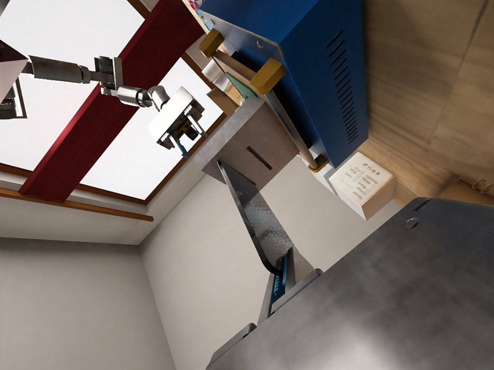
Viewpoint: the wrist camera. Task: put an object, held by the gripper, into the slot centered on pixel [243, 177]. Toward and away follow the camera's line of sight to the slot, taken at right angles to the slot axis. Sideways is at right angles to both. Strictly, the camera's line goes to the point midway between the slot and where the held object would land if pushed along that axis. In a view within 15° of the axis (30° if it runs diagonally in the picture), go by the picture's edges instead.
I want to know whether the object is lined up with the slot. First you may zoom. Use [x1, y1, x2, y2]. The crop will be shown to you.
[120, 100, 310, 290]
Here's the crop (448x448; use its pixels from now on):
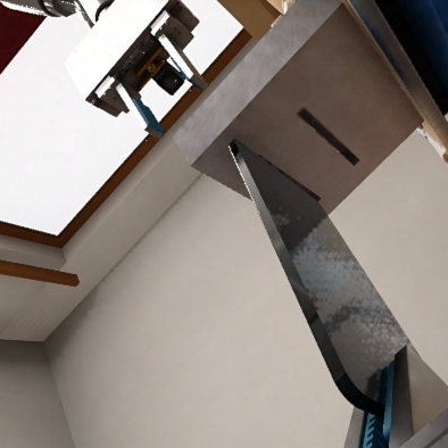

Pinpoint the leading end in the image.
[276, 174]

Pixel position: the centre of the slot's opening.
[289, 181]

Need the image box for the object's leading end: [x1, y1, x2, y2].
[229, 137, 317, 206]

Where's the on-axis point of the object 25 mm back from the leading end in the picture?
[289, 197]

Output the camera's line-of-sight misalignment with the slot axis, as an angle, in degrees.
51

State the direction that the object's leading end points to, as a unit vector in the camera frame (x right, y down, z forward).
[-0.31, -0.51, 0.80]

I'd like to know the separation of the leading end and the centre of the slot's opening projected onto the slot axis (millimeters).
13

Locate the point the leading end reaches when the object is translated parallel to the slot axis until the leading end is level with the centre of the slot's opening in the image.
[266, 161]

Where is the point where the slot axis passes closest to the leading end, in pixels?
[299, 194]

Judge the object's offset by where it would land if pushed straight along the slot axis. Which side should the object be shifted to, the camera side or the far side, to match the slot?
The far side, 28 mm.

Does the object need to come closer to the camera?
No.

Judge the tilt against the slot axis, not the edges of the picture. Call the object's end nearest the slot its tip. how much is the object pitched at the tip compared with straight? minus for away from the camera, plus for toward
-17°

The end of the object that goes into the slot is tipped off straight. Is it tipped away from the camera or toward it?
away

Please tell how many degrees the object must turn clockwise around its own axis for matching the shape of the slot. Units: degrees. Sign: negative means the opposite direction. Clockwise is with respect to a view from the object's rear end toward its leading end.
+1
